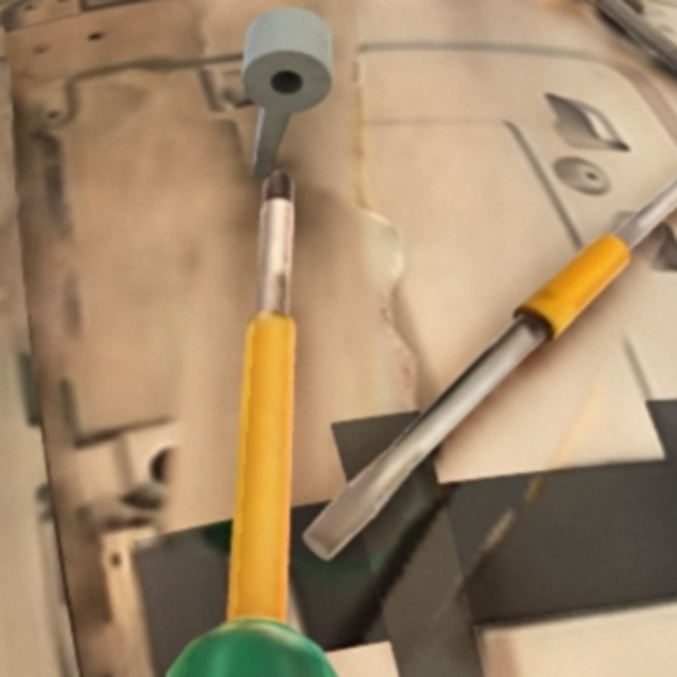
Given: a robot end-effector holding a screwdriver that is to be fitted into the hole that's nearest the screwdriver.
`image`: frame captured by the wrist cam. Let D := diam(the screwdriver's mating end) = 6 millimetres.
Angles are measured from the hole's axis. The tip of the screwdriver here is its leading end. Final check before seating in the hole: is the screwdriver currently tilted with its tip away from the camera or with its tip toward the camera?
It is tilted with its tip 10° away from the camera.
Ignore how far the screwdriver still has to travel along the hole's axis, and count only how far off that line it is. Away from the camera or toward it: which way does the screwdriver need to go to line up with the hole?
toward
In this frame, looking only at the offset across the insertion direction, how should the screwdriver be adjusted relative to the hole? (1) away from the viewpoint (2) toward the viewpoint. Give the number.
2
